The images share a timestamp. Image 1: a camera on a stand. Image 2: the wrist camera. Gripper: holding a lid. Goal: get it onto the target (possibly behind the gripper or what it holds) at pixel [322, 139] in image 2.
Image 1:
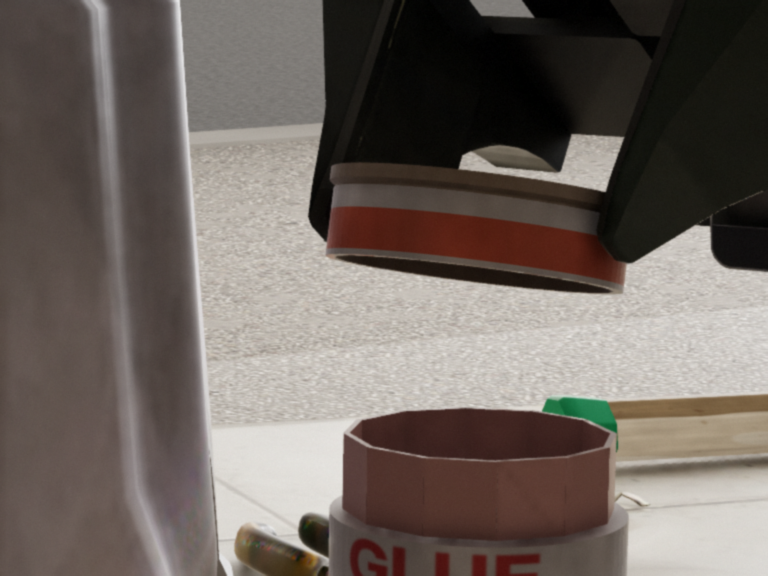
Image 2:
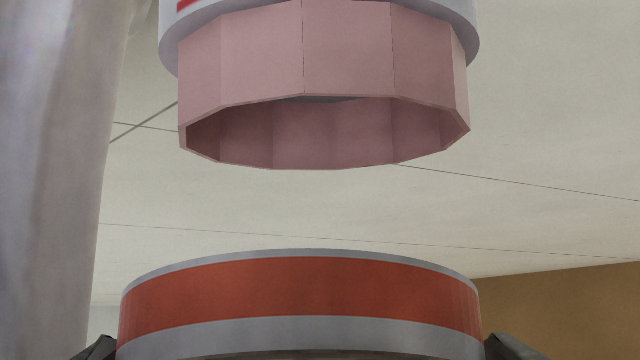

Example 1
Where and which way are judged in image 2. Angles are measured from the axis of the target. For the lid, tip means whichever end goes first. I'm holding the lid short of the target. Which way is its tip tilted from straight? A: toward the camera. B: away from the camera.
B

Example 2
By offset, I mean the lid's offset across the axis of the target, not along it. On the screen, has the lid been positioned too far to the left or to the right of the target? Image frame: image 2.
It has been positioned too far to the left.

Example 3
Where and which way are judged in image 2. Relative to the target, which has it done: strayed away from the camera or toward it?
toward

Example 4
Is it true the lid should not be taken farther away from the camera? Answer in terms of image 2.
No

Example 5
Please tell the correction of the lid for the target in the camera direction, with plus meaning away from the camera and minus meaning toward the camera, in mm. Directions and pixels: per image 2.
+5 mm
